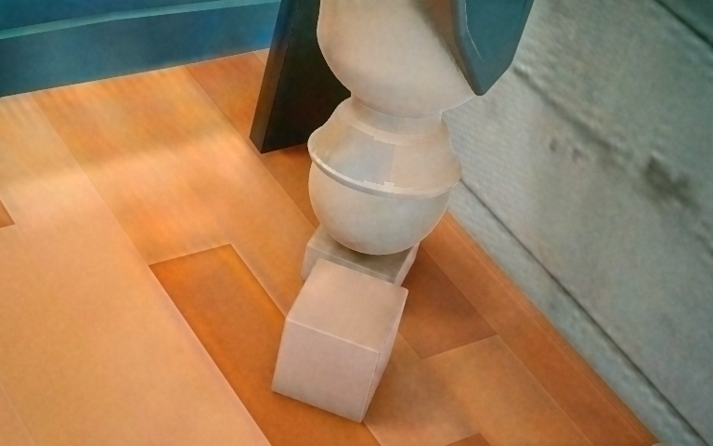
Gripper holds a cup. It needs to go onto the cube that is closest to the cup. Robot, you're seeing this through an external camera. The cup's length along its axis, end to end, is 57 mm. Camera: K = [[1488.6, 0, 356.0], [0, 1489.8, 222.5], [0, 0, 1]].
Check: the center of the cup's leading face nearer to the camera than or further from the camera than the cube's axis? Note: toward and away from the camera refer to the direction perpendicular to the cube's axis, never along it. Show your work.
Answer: Leading end at (383, 163), cube at (348, 303)
Gap along the axis ≈ 49.7 mm
Pushed straight on, it lands at (350, 298)
Its miss has a component of 4.6 px further from the camera
Scale that way ≈ 2.37 px/mm
Offset = 4.6 / 2.37 = 1.9 mm
Answer: further

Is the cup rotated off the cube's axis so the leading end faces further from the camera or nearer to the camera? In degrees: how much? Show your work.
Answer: Leading end at (383, 163)
30 mm back along its center line: (405, 59)
If it were straight, that would be at (406, 70)
The difference has a component of 12.4 px further from the camera
At about 2.16 px/mm, that's 12.4 / 2.16 = 5.7 mm
Its top leans asin(5.7 / 30) = 11° that way, so its leading end points nearer to the camera
Answer: nearer, 11 degrees

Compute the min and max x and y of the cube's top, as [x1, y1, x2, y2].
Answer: [283, 255, 409, 353]

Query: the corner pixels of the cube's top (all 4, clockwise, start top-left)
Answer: (319, 255), (409, 289), (378, 353), (283, 317)

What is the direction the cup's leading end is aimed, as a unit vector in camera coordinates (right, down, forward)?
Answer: [-0.18, 0.86, 0.47]

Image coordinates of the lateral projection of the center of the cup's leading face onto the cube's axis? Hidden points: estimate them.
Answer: (381, 167)
